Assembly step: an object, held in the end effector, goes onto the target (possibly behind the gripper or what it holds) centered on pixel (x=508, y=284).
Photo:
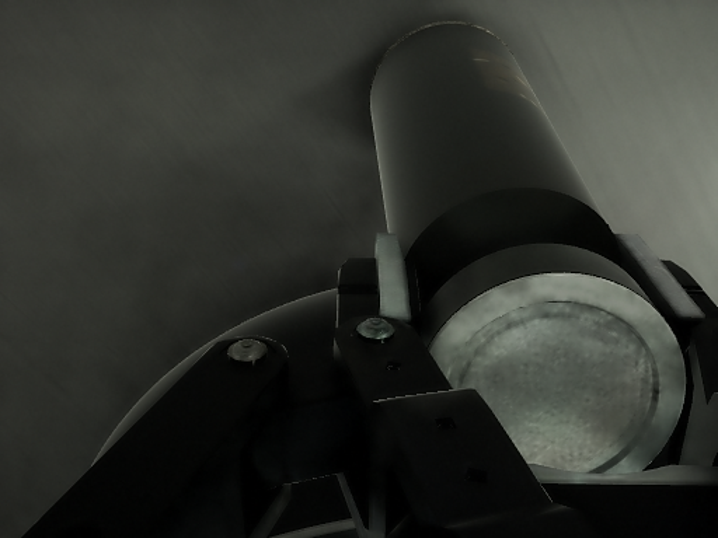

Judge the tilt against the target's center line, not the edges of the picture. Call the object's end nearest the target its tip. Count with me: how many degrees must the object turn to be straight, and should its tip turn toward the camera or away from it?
13 degrees, toward the camera.

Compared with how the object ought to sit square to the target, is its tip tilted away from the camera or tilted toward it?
Away from the camera

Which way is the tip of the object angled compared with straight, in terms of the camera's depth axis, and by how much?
Away from the camera, 13°

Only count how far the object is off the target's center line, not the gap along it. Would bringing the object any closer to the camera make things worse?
No
